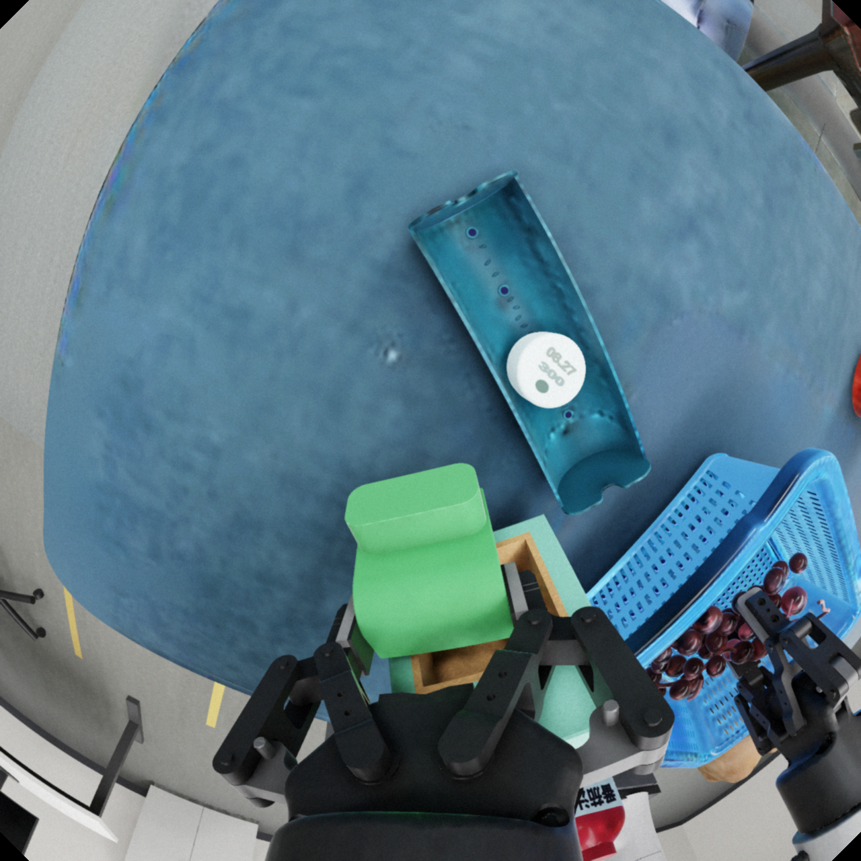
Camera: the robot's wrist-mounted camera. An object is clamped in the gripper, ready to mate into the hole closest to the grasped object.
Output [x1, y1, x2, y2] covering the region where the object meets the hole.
[220, 360, 640, 780]
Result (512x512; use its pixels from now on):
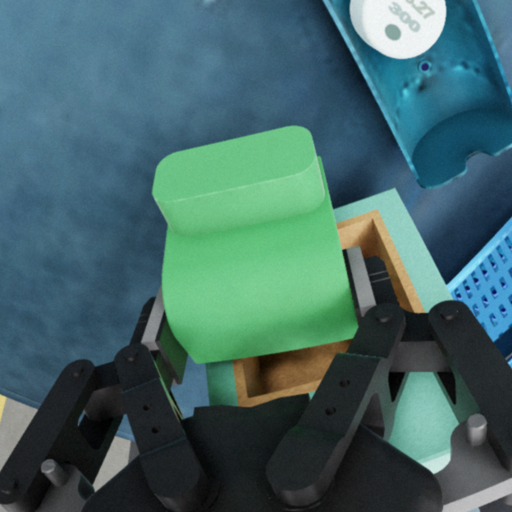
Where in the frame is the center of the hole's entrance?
(317, 302)
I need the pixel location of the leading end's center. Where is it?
(270, 286)
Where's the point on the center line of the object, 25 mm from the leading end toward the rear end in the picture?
(255, 250)
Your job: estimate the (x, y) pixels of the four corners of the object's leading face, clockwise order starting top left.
(200, 243), (334, 216), (360, 336), (195, 364)
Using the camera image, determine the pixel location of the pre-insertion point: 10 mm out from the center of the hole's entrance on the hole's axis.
(312, 289)
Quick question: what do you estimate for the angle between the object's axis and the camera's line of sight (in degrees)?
37
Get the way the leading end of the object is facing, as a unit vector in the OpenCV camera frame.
[0.25, 0.82, 0.51]
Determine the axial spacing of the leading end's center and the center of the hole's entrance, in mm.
6
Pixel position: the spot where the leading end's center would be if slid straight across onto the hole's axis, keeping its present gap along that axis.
(314, 294)
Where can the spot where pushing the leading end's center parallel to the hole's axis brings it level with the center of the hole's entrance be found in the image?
(274, 293)
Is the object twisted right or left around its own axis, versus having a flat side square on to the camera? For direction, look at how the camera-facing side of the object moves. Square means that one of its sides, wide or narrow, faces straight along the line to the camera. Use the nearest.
left
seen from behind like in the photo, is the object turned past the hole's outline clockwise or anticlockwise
clockwise
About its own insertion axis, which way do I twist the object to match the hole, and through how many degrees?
Counterclockwise, through 6 degrees.
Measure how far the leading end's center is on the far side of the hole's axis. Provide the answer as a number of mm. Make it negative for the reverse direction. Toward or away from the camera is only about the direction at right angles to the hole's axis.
13
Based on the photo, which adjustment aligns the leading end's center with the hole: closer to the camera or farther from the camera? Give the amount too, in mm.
13 mm closer
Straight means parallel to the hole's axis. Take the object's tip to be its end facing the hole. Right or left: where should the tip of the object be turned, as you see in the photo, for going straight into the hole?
right
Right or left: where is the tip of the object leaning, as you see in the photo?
left
